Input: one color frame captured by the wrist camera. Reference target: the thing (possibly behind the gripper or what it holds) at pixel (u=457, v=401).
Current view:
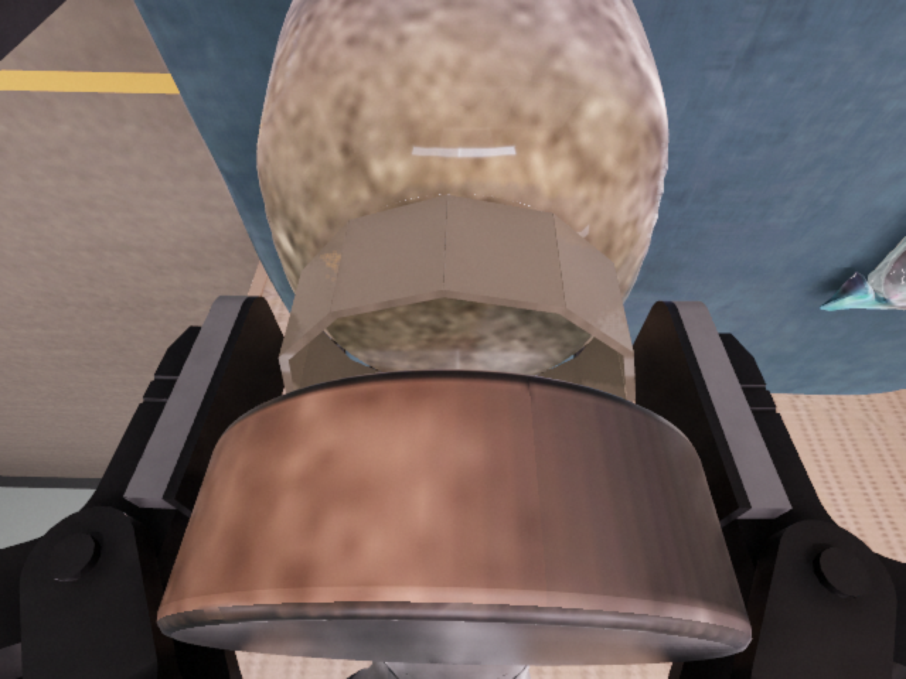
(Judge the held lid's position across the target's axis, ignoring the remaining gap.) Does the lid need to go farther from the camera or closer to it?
Farther from the camera, by 3.0 mm.
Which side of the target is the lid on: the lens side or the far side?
the lens side
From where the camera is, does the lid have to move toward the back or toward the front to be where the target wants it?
back
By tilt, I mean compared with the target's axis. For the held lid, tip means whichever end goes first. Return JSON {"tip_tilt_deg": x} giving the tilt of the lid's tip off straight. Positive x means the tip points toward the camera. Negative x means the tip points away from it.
{"tip_tilt_deg": -3}
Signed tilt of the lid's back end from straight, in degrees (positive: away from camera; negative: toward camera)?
-3°
